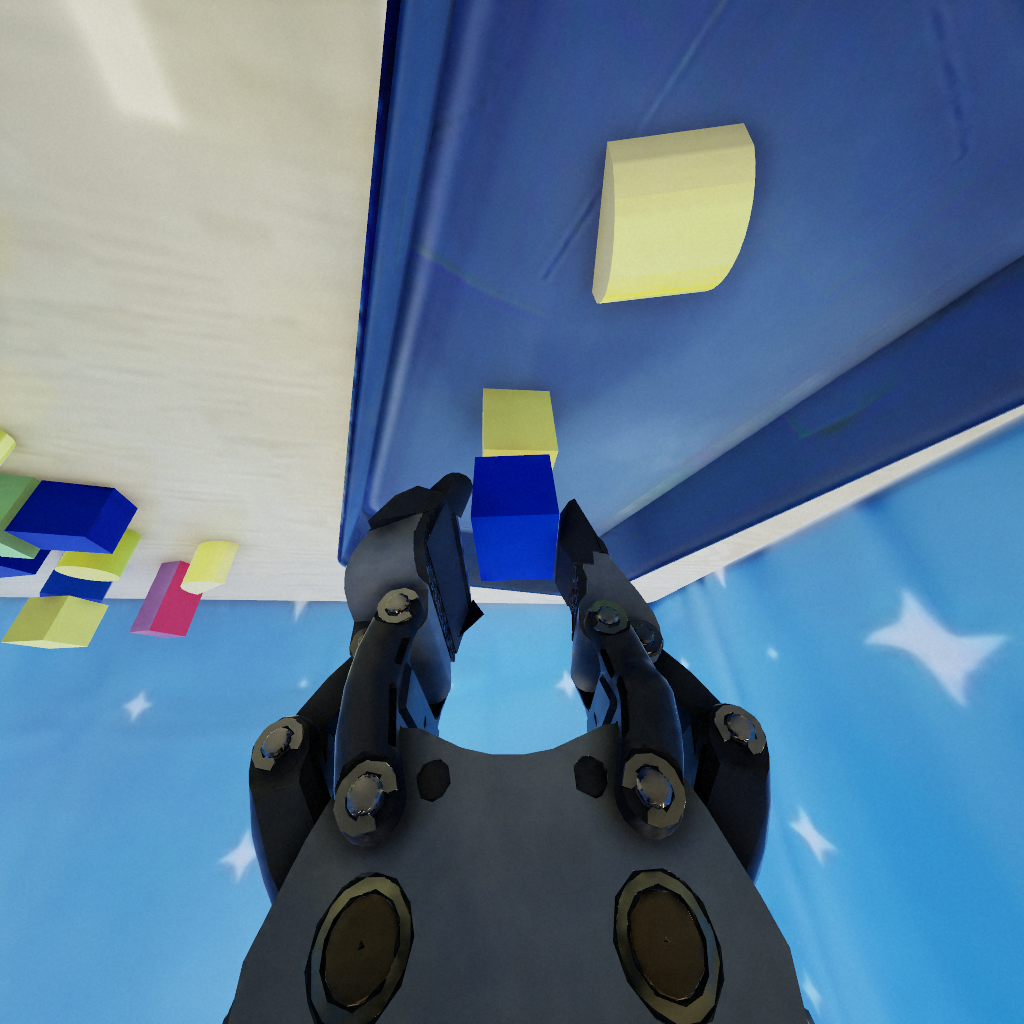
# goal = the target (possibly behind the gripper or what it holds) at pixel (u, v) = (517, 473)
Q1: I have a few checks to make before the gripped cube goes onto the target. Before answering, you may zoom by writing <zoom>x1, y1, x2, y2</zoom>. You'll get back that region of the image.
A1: <zoom>410, 430, 570, 590</zoom>
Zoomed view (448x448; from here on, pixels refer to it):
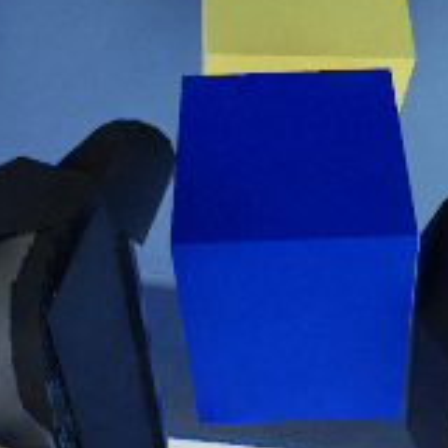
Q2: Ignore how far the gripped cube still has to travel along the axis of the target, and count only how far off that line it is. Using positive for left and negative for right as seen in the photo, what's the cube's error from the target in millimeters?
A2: +2.2 mm
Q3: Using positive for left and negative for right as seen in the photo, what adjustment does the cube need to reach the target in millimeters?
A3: -2.2 mm
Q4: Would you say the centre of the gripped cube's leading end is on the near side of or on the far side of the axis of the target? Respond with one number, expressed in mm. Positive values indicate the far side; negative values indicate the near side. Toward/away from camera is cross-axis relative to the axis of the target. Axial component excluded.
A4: 3.0
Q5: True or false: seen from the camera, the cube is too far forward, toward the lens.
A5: False
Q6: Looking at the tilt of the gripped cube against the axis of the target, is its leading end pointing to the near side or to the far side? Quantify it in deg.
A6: Far side, 14°
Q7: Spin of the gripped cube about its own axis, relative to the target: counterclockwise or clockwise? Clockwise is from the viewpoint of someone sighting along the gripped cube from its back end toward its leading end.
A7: Counterclockwise
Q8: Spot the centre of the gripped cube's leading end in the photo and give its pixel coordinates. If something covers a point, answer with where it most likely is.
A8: (289,171)
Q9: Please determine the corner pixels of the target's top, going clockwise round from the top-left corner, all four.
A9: (206,53), (417,58), (380,175), (203,173)
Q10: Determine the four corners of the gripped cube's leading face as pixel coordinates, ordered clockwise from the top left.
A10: (182,75), (390,67), (379,251), (205,258)
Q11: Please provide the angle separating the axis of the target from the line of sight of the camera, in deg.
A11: 54°
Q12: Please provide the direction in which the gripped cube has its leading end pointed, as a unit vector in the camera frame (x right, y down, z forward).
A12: [-0.03, -0.72, 0.69]
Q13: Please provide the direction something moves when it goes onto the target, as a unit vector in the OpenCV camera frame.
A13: [-0.04, -0.87, 0.49]
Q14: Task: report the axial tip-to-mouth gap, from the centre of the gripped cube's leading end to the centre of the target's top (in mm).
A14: 6.6 mm
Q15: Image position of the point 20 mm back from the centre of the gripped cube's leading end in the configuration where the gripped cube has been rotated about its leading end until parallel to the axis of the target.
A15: (296,298)
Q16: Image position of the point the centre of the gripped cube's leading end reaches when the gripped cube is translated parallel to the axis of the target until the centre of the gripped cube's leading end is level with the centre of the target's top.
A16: (287,133)
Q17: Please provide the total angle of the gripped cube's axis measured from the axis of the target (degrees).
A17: 14°
